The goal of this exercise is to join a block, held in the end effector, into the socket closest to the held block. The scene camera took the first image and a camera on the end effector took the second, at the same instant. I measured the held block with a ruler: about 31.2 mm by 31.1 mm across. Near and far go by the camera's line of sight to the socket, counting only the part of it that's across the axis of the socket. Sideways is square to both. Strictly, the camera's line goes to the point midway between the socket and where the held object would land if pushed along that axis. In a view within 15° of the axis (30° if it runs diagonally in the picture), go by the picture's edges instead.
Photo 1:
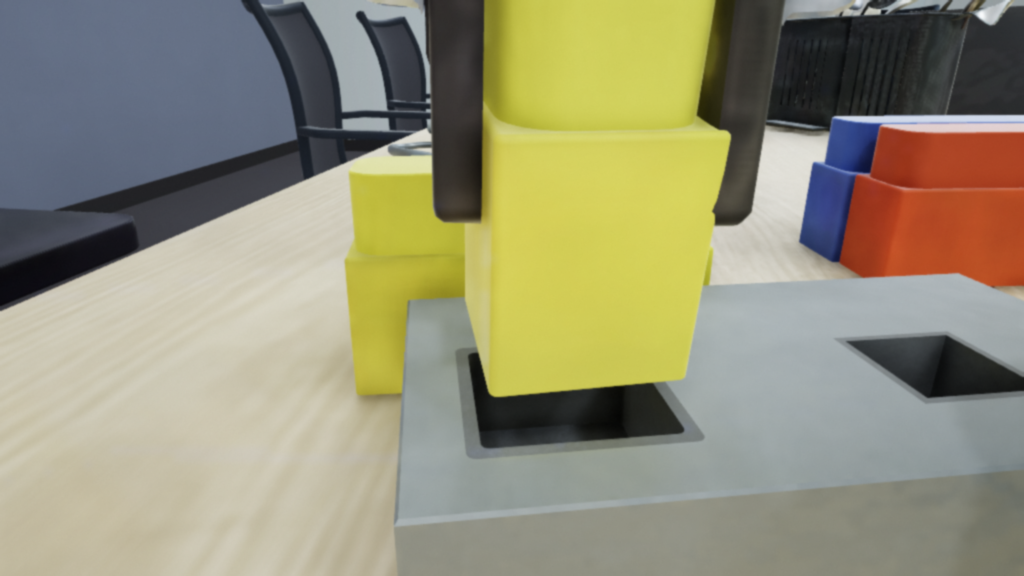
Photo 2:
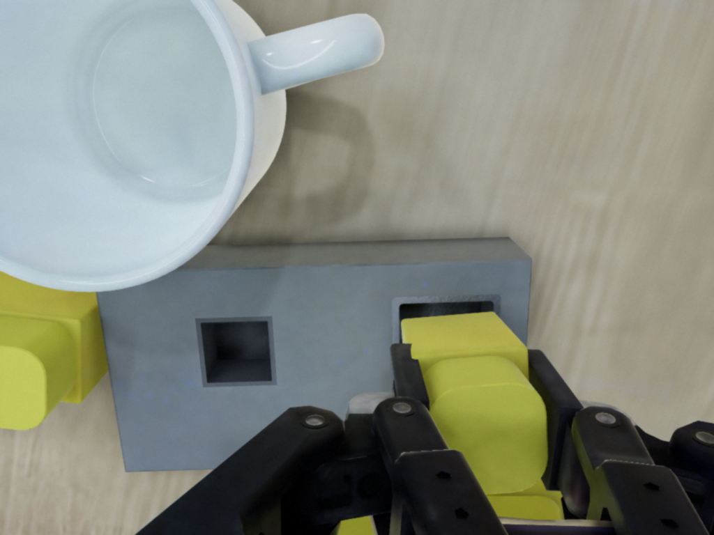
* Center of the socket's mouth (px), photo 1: (564, 388)
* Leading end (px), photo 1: (565, 334)
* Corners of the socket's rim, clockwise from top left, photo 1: (467, 353), (625, 343), (687, 433), (481, 449)
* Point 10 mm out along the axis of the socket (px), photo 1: (566, 337)
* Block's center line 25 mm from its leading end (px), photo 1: (576, 196)
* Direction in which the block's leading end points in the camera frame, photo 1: [-0.03, 0.88, 0.47]
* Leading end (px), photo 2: (450, 360)
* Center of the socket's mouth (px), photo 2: (445, 346)
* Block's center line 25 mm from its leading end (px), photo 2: (464, 388)
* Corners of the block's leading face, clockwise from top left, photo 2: (400, 318), (495, 311), (499, 401), (407, 408)
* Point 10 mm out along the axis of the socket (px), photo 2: (450, 358)
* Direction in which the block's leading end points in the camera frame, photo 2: [0.00, -0.17, 0.99]
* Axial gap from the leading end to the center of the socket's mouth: 10.2 mm
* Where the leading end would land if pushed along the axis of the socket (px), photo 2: (445, 347)
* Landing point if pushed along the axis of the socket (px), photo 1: (563, 386)
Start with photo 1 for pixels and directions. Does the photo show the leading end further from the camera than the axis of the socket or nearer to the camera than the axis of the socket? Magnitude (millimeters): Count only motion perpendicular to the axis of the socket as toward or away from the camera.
0.5 mm further
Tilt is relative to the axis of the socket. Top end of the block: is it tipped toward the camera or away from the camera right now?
toward
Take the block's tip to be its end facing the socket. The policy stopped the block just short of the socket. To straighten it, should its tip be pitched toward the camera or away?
Its tip should be pitched toward the camera.
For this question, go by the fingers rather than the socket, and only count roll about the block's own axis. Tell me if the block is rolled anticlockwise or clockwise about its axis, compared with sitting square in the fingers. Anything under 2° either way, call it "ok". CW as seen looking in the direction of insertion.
Anticlockwise
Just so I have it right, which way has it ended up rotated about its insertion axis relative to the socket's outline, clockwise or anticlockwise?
Anticlockwise
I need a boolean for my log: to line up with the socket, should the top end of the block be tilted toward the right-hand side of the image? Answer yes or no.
no
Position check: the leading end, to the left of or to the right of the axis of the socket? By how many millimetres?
0.2 mm left
